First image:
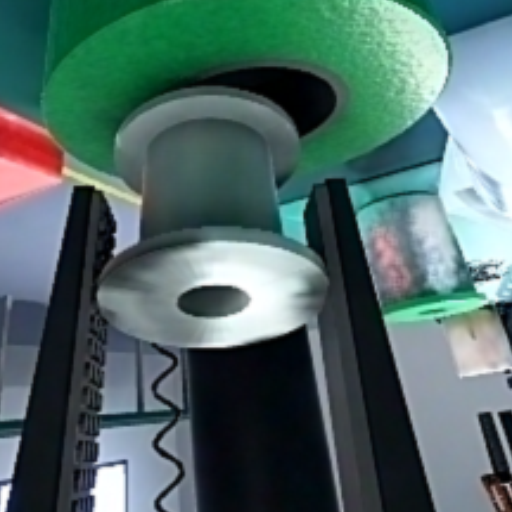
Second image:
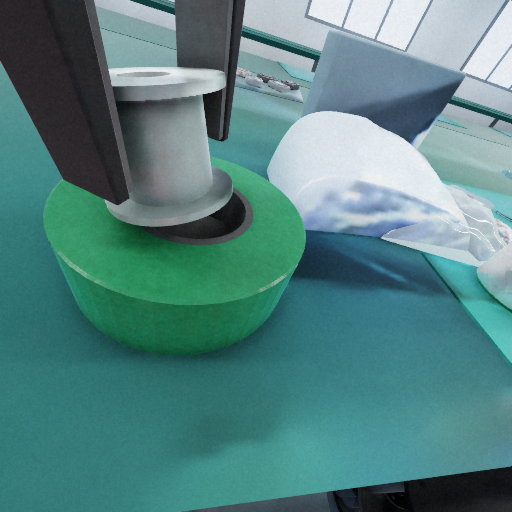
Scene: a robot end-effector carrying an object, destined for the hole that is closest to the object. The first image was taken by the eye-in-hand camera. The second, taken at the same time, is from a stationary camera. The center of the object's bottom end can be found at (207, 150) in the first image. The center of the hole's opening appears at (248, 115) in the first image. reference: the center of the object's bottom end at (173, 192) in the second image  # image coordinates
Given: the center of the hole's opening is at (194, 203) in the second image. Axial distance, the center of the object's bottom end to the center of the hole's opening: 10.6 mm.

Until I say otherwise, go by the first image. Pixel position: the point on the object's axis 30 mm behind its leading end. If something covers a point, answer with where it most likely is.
(211, 258)

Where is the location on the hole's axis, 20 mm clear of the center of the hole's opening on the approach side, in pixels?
(258, 183)

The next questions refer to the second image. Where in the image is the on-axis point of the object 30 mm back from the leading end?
(153, 109)

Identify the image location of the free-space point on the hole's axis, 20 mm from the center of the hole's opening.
(197, 164)

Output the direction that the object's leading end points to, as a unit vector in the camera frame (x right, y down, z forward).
[0.00, 0.75, 0.67]

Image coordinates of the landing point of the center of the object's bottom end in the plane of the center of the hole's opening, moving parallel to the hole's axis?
(172, 212)

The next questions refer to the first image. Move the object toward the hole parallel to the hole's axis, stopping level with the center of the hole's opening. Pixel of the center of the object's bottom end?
(203, 115)

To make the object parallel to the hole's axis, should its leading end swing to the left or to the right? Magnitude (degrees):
left, 2 degrees

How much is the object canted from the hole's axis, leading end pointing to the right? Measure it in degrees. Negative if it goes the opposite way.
+2

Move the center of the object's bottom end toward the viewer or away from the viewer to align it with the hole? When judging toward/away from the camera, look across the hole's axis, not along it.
away

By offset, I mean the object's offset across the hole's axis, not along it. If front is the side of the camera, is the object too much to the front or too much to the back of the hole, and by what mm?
Too much to the front, 3.5 mm.

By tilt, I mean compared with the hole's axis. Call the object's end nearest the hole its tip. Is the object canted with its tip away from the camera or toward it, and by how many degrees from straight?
Tip away from the camera, 14°
